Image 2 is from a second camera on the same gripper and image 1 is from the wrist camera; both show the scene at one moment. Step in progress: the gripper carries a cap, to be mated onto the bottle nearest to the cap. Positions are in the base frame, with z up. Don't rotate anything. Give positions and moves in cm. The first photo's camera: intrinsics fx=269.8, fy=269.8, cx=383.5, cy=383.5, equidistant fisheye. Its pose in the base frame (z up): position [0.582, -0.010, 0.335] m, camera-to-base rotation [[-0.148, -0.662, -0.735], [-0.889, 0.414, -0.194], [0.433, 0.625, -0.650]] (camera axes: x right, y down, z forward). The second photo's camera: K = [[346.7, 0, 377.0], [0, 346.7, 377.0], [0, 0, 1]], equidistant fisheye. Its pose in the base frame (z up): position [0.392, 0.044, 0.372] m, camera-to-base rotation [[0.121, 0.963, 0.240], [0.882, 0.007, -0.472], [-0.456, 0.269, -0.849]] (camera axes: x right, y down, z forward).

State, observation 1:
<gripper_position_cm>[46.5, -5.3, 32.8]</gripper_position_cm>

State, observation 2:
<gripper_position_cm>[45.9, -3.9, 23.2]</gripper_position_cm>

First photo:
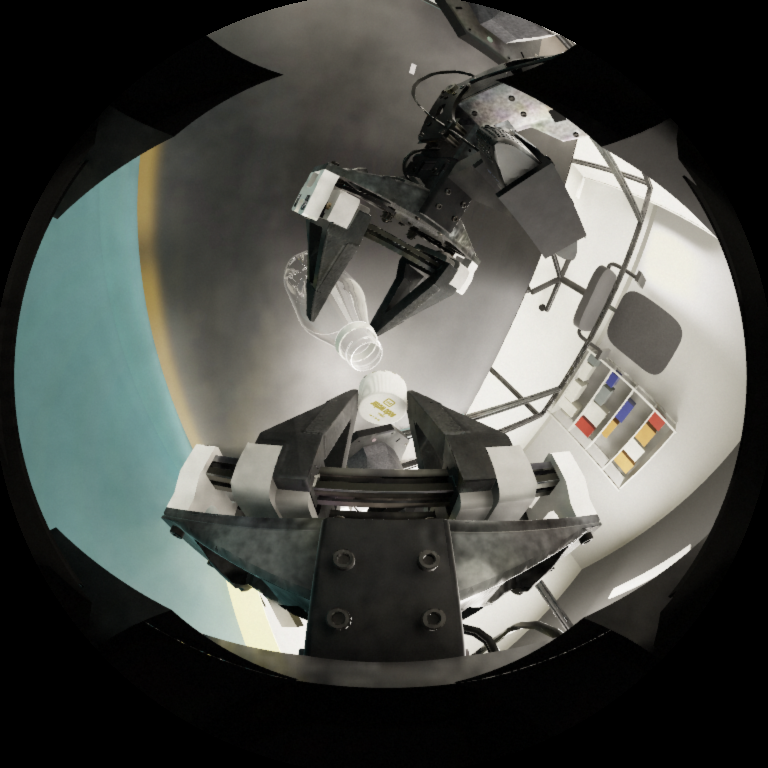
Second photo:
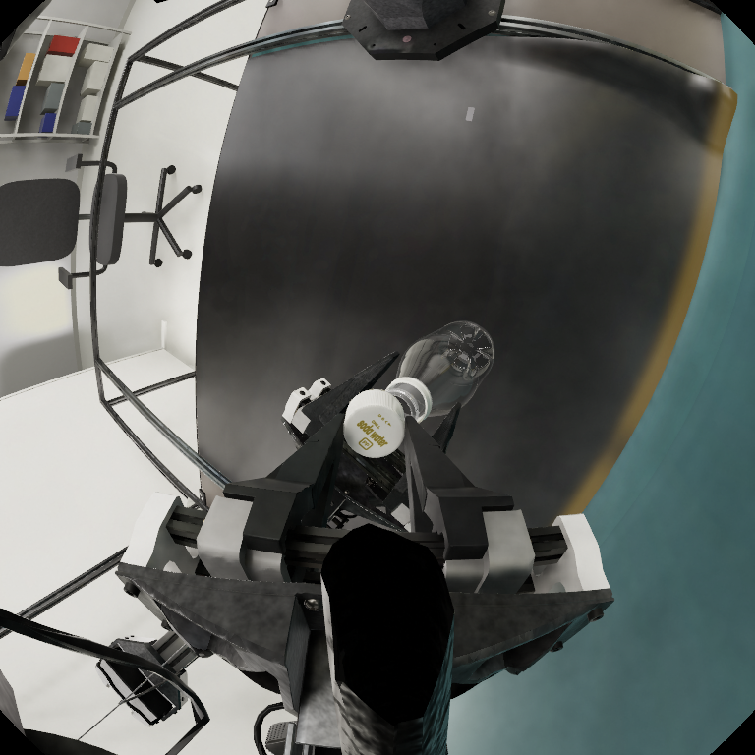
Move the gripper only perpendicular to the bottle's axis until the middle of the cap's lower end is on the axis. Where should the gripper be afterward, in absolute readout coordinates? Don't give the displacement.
[46.7, -4.0, 23.2]
